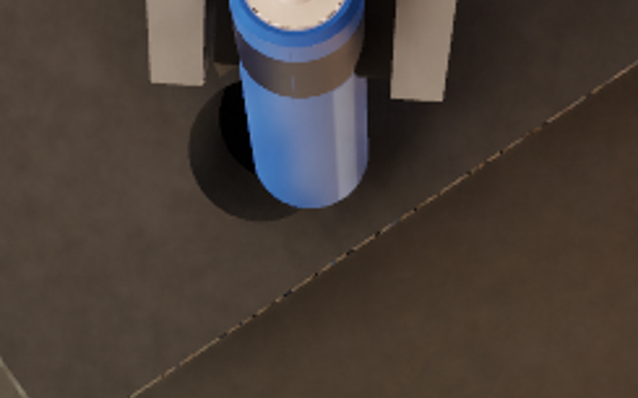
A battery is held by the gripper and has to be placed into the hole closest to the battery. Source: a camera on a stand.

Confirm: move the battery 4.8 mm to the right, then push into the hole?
Not yet. That move goes the wrong way. Swing the battery's tail end 2 degrees to the left and 26 degrees toward the bottom of the picture, pivoting on its leading end. Shift the battery 4.8 mm to the left. Then slide it straight in.

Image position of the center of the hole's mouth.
(260, 150)

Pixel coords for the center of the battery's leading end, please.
(311, 157)

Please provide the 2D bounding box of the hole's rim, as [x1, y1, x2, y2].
[188, 78, 332, 221]

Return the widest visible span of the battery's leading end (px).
114 px

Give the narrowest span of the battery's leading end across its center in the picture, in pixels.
107 px

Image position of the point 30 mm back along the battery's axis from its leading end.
(300, 37)

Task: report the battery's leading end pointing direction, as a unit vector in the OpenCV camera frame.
[0.00, 0.31, 0.95]

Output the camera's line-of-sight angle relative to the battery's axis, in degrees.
18 degrees

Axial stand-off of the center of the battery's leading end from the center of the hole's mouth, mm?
Can't tell exactly when looking along the axis: probably 0 to 11 mm. A look from the side would help.

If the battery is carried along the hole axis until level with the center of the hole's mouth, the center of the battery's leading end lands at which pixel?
(312, 153)

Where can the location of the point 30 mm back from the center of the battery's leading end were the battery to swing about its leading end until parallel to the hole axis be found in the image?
(282, 207)

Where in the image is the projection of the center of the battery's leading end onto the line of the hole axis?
(258, 153)

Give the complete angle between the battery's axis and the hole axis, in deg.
26 degrees
